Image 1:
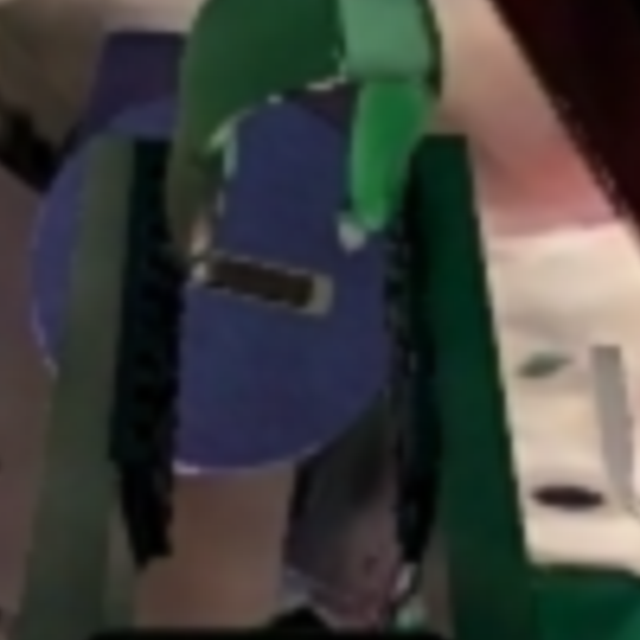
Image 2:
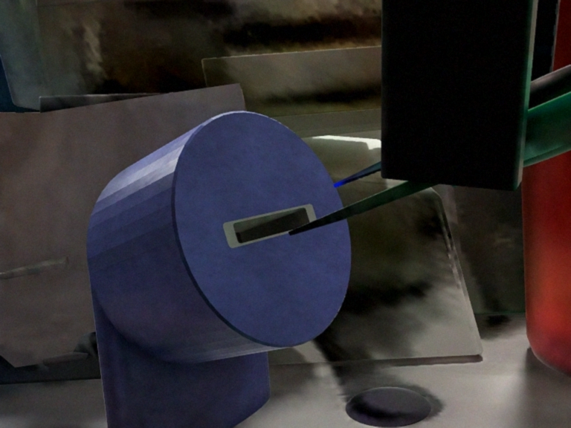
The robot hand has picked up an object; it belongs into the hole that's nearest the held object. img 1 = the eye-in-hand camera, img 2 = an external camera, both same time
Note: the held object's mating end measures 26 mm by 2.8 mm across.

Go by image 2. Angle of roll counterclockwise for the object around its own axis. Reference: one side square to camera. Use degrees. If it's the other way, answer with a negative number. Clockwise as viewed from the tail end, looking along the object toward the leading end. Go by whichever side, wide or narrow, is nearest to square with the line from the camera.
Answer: 15

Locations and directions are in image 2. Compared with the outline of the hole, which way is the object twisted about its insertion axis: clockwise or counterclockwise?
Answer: It's twisted counterclockwise.

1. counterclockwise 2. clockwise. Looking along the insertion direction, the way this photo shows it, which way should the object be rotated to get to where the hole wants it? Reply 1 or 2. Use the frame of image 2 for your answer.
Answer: 2

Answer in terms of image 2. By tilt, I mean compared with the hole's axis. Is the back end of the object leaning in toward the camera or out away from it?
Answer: away

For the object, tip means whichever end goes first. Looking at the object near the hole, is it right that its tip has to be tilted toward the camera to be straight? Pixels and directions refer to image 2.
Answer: No

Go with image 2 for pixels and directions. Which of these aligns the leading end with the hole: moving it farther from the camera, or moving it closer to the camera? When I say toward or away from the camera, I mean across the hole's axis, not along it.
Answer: Farther

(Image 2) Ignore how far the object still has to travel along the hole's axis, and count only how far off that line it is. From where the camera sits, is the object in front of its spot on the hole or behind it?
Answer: in front

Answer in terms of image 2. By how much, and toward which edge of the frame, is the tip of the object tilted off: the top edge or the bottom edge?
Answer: 2° toward the bottom edge

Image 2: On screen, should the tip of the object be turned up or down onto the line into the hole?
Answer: up

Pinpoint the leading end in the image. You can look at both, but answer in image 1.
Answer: (267, 264)

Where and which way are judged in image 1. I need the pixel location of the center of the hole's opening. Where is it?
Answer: (227, 274)

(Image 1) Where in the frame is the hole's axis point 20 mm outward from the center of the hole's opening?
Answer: (241, 254)

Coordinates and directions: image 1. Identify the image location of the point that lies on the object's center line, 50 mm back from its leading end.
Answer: (282, 203)

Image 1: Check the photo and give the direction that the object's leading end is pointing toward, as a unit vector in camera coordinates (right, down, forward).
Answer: [-0.02, 0.14, 0.99]

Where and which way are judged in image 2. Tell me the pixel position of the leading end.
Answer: (310, 209)

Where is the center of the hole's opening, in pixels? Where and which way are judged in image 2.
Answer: (274, 224)

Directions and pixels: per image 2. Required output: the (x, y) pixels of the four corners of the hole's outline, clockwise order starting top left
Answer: (232, 223), (305, 207), (310, 225), (238, 244)

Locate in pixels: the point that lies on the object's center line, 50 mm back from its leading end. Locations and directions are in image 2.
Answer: (510, 128)

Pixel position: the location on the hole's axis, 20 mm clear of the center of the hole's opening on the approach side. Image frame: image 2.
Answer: (330, 203)

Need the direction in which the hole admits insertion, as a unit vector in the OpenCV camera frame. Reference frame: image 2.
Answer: [-0.70, 0.26, 0.67]

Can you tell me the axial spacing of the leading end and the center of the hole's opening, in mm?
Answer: 17.2 mm

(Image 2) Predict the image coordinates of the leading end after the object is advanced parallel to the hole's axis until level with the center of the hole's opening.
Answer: (262, 227)

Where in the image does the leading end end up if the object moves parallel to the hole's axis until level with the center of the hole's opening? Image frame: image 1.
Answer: (253, 280)

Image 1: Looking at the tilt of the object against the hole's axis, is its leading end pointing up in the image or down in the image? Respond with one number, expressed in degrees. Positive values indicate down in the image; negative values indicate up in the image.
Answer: -1

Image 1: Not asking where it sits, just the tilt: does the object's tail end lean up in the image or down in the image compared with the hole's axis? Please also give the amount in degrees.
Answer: Down, 1°

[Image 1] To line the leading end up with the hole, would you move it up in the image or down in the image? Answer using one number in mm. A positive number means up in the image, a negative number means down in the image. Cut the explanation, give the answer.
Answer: 0.9

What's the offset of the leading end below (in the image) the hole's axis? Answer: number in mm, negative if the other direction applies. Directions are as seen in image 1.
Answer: 0.9
